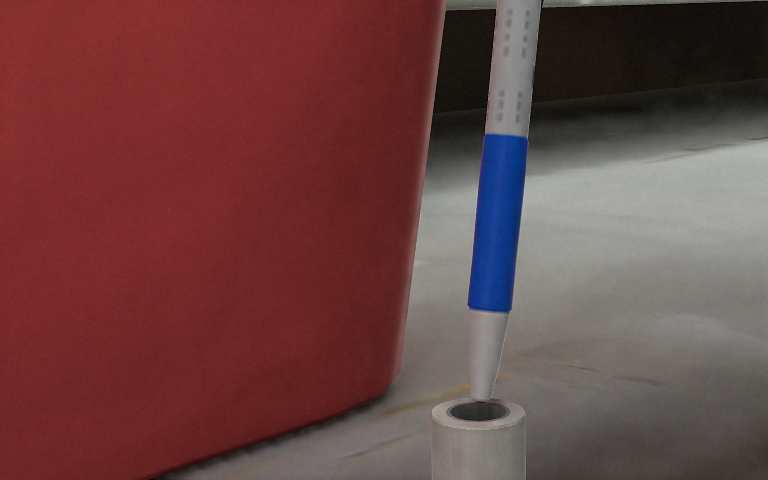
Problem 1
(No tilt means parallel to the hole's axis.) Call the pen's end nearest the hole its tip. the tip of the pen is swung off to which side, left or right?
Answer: left
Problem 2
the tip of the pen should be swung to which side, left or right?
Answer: right
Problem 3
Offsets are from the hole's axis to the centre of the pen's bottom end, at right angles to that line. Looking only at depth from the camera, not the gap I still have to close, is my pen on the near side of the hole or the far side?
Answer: It's on the near side.
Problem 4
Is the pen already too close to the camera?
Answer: Yes
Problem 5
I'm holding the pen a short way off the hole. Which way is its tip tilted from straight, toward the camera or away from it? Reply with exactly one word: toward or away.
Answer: toward
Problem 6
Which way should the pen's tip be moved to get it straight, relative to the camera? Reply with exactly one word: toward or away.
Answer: away
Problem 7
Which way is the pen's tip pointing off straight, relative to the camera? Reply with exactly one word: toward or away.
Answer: toward
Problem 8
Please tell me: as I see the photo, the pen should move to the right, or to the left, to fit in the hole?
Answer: To the left
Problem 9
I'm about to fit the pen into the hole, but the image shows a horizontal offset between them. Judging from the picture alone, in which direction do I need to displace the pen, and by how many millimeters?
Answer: Left, 0.7 mm.
